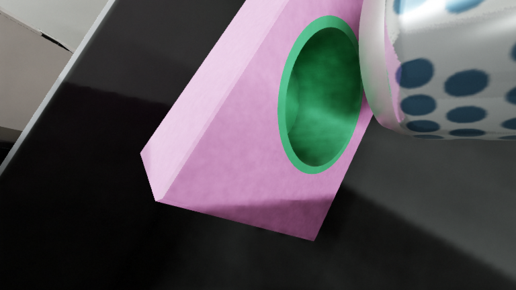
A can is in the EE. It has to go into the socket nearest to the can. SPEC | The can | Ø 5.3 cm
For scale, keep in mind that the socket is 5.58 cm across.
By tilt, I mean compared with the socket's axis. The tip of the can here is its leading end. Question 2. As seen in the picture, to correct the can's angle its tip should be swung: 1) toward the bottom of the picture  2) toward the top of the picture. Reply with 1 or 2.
2
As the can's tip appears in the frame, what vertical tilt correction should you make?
Tip tilted up
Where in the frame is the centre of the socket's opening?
[330, 104]
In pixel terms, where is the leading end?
[387, 59]
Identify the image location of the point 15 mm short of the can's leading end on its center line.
[458, 37]
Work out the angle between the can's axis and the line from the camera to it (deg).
74
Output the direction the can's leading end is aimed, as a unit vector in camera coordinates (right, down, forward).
[-0.59, -0.04, 0.80]
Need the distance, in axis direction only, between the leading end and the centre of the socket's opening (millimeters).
17.2
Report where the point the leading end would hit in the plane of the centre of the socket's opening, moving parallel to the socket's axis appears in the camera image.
[337, 66]
